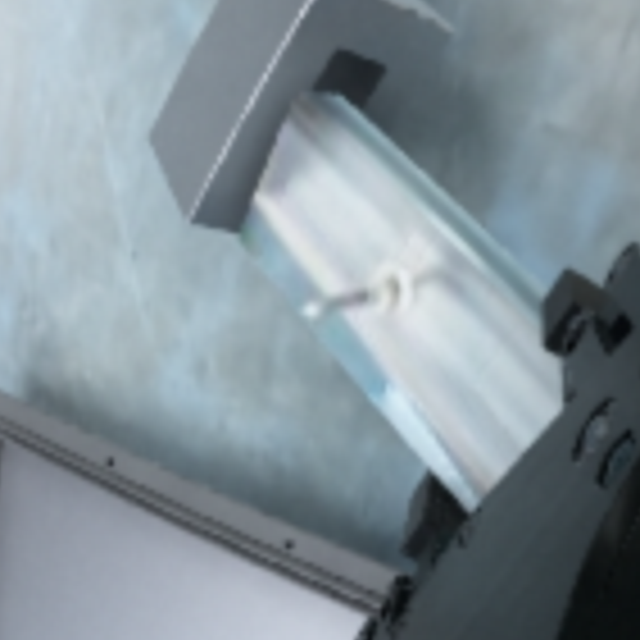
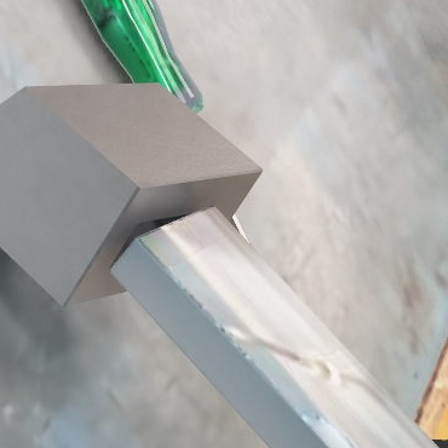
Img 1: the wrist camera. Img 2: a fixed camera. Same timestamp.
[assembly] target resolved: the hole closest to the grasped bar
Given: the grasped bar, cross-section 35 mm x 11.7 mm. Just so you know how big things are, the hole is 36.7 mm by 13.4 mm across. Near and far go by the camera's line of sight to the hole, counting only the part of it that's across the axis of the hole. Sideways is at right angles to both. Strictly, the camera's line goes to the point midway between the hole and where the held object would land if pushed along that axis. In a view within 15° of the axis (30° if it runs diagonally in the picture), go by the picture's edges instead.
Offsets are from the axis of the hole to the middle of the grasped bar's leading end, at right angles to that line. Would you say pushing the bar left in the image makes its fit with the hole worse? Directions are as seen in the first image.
Yes
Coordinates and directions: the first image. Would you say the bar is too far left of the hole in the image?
Yes
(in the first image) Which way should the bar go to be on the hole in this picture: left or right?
right
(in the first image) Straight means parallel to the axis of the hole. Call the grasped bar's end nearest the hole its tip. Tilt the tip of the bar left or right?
Right
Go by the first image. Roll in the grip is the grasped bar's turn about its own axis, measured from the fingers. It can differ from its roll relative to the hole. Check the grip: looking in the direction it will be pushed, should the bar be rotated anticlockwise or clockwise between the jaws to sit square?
It should be rotated clockwise between the jaws.
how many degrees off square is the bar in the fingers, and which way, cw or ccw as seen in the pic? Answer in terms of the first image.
6° ccw
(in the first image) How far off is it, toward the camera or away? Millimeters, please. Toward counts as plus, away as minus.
-1 mm
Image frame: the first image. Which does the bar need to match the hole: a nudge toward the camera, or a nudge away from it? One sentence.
It needs a nudge toward the camera.
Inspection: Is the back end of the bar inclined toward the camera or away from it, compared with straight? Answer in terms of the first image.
The back end is inclined 5° away from the camera.
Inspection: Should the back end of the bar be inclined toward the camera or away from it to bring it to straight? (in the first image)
The back end should be inclined 5° toward the camera.
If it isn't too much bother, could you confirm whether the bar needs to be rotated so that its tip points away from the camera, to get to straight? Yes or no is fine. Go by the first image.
Yes
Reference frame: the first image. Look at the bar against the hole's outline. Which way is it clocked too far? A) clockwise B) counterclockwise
B
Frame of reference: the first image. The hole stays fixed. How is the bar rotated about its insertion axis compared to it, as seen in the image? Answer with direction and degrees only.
counterclockwise 6 degrees
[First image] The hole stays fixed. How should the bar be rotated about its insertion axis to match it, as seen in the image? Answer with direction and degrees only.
clockwise 6 degrees
